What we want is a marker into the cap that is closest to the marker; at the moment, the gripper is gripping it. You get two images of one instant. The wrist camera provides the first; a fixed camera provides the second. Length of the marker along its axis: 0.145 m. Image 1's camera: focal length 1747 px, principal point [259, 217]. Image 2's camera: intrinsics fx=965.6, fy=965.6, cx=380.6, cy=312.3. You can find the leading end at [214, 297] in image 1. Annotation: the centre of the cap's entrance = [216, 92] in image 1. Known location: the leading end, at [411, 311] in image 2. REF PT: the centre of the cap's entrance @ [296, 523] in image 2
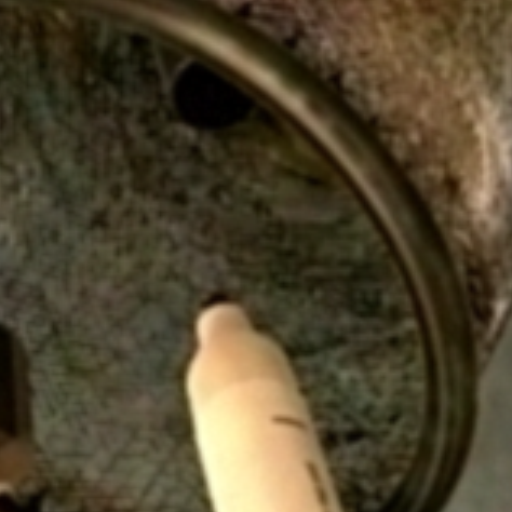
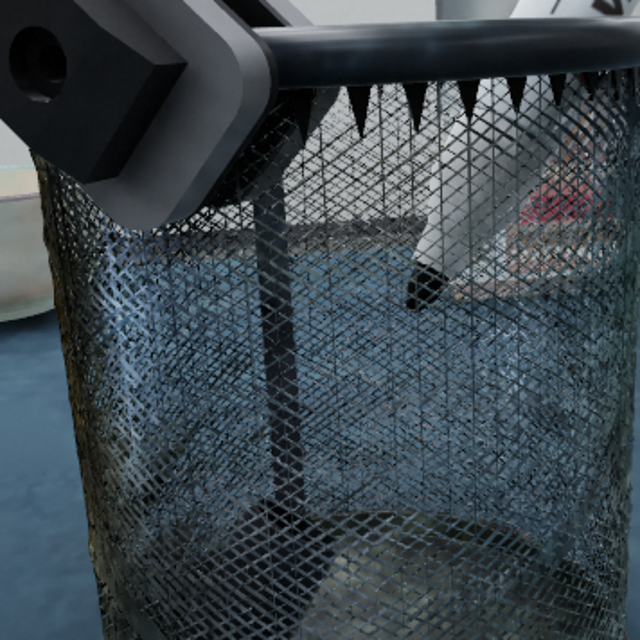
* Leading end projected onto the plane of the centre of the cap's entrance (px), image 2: [285, 544]

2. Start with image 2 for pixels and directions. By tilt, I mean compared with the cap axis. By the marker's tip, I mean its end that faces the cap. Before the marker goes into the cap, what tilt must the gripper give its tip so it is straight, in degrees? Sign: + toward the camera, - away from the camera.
-2°

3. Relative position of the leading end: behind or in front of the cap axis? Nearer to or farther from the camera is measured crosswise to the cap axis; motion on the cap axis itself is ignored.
In front

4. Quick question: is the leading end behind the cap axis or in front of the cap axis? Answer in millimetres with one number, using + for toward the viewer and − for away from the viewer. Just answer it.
13
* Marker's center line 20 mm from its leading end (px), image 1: [242, 391]
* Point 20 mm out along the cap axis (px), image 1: [240, 165]
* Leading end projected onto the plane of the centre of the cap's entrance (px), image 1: [178, 160]
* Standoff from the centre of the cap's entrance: 34 mm
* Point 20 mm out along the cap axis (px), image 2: [363, 399]
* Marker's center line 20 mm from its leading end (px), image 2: [485, 174]
